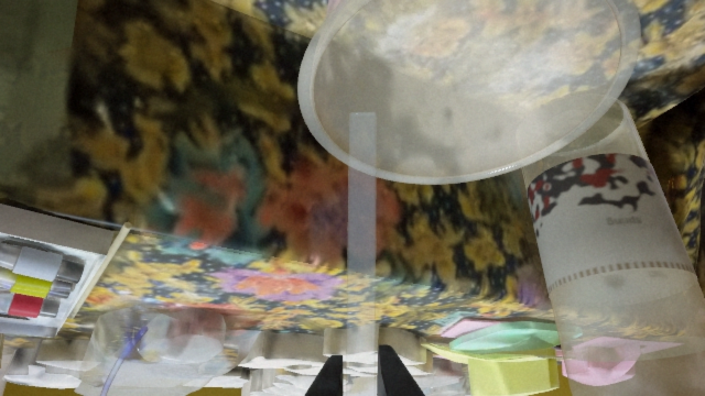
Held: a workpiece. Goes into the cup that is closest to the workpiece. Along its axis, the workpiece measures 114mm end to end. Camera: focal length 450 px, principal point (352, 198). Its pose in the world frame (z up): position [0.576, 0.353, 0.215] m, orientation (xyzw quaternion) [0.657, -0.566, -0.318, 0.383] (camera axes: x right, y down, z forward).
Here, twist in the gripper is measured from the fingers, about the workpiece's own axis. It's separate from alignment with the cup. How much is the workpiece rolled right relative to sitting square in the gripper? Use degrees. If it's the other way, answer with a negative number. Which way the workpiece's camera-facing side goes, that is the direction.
-3.7

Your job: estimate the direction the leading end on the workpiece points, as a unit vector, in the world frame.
[0.41, 0.04, -0.91]

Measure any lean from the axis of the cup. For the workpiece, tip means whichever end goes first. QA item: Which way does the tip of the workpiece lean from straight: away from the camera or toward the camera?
The tip leans 24.0° toward the camera.

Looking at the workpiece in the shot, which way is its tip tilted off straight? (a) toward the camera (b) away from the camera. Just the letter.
a

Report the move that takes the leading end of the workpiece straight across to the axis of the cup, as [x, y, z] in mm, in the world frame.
[4.7, -24.4, 0.0]

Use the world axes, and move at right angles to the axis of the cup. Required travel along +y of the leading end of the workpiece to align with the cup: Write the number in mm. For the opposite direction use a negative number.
-24.4

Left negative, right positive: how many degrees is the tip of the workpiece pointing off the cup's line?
5.5°

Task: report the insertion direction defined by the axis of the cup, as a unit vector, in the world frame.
[0.00, 0.00, -1.00]
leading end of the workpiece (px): (362, 112)
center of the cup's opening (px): (458, 101)
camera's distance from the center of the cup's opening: 12.2 cm
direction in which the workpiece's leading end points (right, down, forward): [0.01, -0.99, 0.10]
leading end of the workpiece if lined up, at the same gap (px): (460, 109)
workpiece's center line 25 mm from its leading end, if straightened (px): (365, 196)
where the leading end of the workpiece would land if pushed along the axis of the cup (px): (362, 104)
